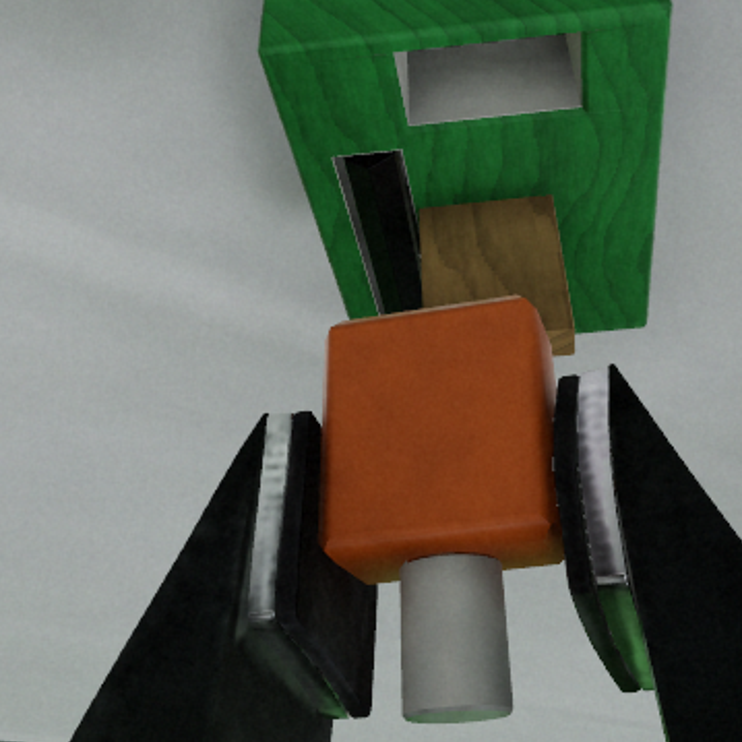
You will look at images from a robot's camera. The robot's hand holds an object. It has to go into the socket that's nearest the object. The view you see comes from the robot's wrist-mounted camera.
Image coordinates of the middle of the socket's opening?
(491, 84)
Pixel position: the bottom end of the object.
(438, 326)
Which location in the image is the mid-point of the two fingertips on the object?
(457, 451)
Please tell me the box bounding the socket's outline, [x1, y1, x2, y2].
[391, 33, 584, 131]
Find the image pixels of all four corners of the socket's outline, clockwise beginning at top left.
(391, 55), (583, 33), (584, 112), (407, 131)
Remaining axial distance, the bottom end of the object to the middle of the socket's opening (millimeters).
36.5 mm
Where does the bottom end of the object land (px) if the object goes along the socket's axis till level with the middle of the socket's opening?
(426, 88)
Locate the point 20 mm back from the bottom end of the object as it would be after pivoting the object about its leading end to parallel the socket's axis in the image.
(449, 513)
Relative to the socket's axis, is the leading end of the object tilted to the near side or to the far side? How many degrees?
5° to the near side
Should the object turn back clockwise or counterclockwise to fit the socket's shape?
clockwise
